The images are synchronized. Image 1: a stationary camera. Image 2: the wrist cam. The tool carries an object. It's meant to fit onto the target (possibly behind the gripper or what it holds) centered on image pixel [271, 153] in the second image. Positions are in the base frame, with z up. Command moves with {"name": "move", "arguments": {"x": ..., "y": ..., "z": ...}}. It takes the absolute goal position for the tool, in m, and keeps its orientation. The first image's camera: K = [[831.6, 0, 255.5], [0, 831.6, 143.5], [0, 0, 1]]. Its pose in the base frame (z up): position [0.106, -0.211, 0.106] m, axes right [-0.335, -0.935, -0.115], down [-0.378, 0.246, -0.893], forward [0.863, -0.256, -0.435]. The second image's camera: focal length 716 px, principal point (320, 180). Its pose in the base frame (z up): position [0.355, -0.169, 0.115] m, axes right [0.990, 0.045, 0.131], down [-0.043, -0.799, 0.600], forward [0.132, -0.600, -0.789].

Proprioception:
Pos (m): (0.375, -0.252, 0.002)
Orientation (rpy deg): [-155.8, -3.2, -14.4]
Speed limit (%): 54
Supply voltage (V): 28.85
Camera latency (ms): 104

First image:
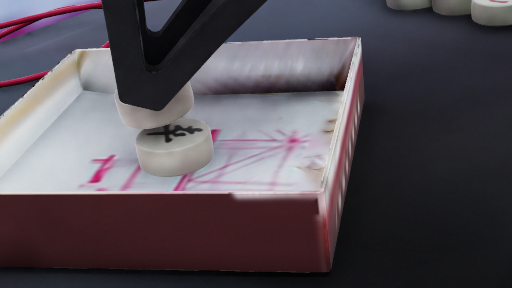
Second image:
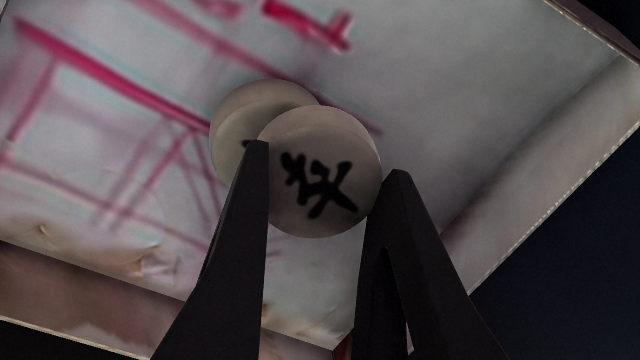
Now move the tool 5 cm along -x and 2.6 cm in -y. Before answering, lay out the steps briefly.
Now at (0.375, -0.252, 0.002)
Move by (-0.050, -0.026, 0.000)
x: 0.375 - 0.050 = 0.325
y: -0.252 - 0.026 = -0.278
z: 0.002 + 0.000 = 0.002
Answer: {"name": "move", "arguments": {"x": 0.325, "y": -0.278, "z": 0.002}}
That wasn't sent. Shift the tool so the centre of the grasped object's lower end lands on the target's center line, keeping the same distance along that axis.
{"name": "move", "arguments": {"x": 0.367, "y": -0.254, "z": 0.002}}
